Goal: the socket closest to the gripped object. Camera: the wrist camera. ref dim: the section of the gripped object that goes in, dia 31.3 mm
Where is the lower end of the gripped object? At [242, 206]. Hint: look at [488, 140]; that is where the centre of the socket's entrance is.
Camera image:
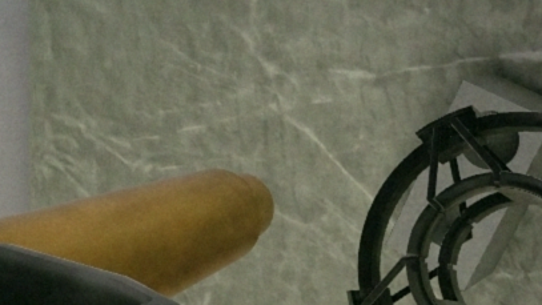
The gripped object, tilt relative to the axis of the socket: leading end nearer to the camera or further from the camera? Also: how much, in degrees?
further, 10 degrees
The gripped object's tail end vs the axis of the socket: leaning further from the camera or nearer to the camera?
nearer
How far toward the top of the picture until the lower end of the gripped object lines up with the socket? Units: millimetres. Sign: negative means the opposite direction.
-4.9
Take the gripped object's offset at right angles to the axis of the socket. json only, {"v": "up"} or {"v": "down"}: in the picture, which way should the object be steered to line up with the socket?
{"v": "down"}
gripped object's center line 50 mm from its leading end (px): [175, 232]
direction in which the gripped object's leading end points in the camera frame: [0.48, -0.15, 0.86]
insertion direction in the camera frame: [0.62, -0.17, 0.76]
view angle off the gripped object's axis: 25 degrees
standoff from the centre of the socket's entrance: 242.6 mm
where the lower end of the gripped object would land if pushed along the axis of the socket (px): [485, 131]
